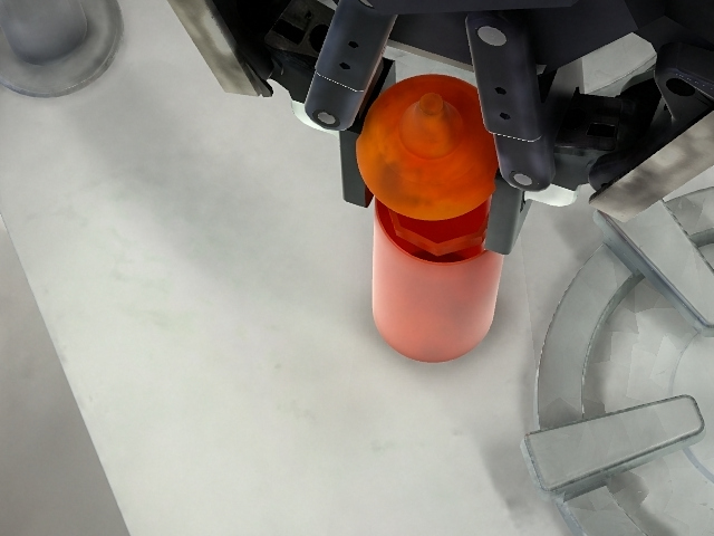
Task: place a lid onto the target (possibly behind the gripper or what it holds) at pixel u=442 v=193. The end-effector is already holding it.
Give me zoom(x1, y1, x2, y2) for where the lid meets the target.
zoom(260, 20, 610, 370)
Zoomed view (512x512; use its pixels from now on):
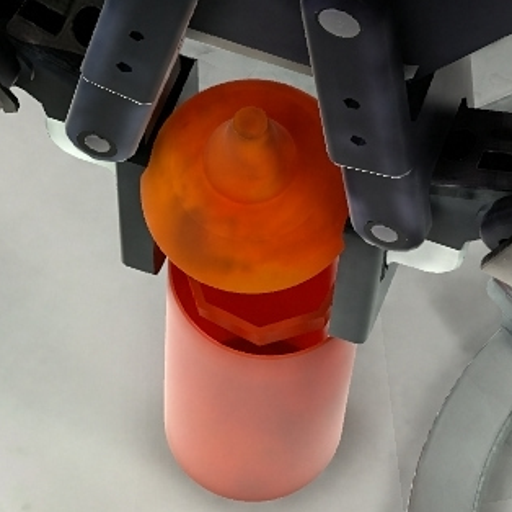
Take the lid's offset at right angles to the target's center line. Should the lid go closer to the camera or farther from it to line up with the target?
Farther
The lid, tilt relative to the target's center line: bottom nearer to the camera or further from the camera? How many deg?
4° further
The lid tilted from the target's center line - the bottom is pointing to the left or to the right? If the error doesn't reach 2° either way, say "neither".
neither
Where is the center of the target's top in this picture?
[267, 253]
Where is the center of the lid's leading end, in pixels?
[252, 188]
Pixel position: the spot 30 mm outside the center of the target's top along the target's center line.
[261, 178]
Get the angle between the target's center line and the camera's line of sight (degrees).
23
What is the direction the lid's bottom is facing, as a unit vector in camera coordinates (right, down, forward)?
[0.09, 0.29, 0.95]
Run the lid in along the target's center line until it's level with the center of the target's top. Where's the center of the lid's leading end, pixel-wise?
[259, 269]
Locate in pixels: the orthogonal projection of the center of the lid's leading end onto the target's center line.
[260, 171]
